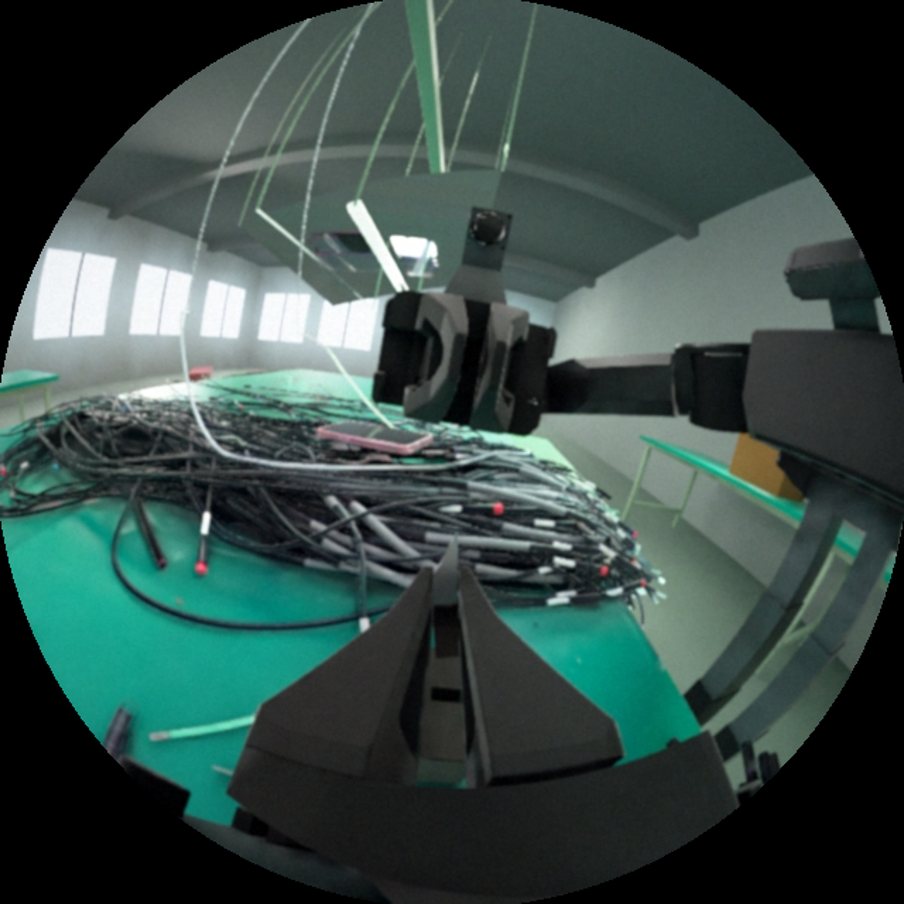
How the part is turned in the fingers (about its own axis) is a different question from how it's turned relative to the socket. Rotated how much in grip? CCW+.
+7°

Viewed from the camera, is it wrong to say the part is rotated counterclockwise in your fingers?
No

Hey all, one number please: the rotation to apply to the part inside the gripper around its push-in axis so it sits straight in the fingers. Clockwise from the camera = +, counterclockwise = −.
7°

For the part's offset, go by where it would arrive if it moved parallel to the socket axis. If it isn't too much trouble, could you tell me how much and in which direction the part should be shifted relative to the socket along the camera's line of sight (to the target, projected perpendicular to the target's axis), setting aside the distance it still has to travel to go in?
5 mm toward the camera

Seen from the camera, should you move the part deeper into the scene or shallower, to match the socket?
Shallower

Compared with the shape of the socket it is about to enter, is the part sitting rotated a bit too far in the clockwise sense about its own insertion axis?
No

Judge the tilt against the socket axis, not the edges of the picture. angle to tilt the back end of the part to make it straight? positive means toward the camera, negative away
-6°

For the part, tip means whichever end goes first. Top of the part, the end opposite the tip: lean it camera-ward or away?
Away

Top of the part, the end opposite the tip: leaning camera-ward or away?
Camera-ward

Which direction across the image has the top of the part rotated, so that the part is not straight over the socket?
Left

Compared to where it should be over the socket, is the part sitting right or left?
left

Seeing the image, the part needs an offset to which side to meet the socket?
The right

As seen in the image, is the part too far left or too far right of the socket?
Too far left
